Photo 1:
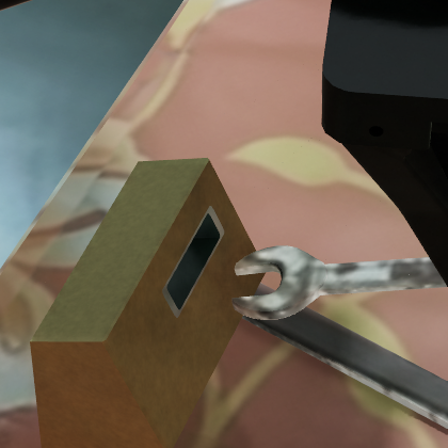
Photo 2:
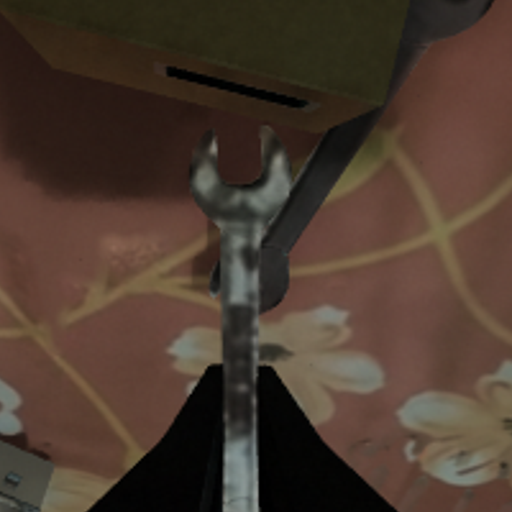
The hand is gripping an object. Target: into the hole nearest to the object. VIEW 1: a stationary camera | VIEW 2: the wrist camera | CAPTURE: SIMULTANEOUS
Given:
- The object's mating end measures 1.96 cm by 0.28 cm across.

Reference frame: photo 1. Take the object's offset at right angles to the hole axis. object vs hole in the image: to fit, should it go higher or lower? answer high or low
high
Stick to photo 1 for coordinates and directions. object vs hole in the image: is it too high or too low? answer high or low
low
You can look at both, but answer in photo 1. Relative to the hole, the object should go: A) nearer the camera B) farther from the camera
A
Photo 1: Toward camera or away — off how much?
9.3 mm away from the camera.
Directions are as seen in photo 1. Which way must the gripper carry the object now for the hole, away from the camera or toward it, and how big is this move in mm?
Toward the camera, 9.3 mm.
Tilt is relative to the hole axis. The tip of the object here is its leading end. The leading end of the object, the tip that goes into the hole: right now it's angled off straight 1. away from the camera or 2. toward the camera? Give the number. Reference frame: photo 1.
2
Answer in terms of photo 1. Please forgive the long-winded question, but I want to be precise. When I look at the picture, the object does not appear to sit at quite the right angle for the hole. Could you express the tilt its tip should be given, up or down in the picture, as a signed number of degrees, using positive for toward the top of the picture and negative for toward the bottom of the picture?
+2°
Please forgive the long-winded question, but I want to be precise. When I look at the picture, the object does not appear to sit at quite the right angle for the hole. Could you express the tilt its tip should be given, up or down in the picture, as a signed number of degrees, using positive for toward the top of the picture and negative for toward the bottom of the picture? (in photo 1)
+2°
